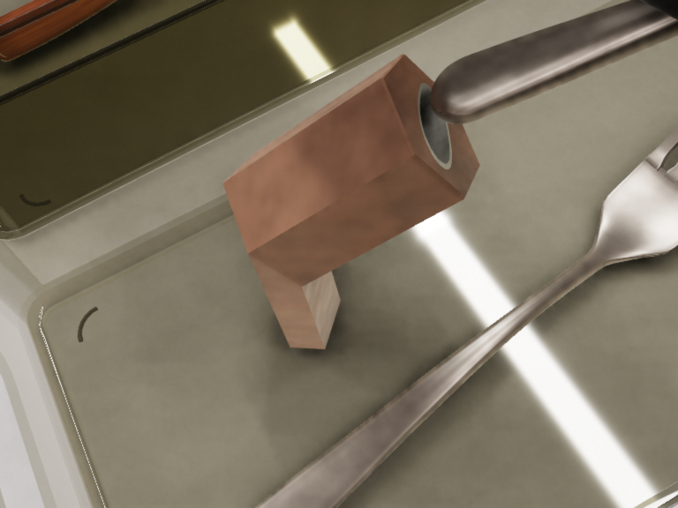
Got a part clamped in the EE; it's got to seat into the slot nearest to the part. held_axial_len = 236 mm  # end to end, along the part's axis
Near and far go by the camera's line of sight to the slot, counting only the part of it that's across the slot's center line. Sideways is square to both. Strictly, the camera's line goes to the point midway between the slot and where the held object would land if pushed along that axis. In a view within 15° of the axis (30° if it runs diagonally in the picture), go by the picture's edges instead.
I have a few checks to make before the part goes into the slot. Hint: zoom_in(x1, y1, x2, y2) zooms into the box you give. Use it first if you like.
zoom_in(308, 0, 678, 370)
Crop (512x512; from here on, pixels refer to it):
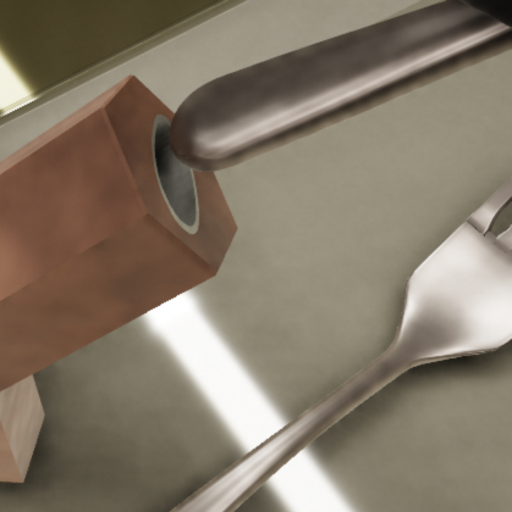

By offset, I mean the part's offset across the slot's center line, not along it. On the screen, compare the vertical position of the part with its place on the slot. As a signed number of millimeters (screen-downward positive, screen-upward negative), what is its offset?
-4 mm

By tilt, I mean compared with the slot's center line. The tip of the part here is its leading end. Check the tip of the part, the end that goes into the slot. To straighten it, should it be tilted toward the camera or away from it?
Away from it

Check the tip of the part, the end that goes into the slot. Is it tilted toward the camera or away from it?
Toward the camera

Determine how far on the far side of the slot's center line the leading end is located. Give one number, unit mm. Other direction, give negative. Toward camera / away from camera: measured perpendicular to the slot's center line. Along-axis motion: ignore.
-2
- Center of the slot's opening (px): (174, 171)
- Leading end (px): (170, 143)
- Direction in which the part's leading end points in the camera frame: [-0.86, 0.29, 0.42]
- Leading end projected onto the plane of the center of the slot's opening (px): (156, 151)
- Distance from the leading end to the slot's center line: 5 mm
